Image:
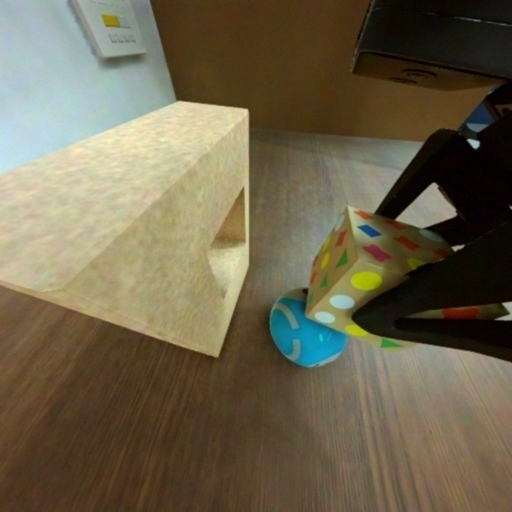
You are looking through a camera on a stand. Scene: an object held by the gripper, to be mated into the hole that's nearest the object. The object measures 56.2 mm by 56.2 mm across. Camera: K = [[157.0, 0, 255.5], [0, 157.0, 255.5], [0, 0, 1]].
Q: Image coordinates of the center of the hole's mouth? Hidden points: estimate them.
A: [233, 246]

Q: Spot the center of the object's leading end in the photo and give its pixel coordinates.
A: [325, 260]

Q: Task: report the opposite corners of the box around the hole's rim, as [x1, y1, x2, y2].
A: [205, 184, 245, 300]

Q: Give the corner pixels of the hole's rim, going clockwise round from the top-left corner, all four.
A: [244, 184], [245, 242], [223, 300], [205, 253]

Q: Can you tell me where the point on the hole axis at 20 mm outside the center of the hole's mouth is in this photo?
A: [262, 252]

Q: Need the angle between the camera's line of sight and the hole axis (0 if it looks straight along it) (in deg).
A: 74.5

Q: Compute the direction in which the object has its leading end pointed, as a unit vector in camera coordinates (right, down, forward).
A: [-0.93, -0.35, 0.14]

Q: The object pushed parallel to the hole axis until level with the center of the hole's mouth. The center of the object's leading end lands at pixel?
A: [235, 241]

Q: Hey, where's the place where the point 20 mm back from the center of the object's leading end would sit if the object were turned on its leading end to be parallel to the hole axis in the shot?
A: [357, 267]

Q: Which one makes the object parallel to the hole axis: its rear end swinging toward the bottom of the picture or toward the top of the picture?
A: up

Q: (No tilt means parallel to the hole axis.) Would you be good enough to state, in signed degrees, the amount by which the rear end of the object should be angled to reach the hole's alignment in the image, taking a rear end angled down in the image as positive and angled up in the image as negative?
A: -8.0°

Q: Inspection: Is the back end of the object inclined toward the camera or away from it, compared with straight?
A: The back end is inclined 1.6° toward the camera.

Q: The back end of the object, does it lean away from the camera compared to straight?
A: No

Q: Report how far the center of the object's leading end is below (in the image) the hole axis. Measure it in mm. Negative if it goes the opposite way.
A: -3.8

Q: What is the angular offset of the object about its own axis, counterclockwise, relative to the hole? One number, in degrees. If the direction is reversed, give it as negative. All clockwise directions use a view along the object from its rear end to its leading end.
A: -11.1

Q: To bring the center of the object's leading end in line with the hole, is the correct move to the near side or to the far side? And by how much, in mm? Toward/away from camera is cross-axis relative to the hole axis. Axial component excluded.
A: Hard to tell from this view: somewhere between 12.0 mm to the near side and 1.0 mm to the near side. I'd look again from closer, or from another side.
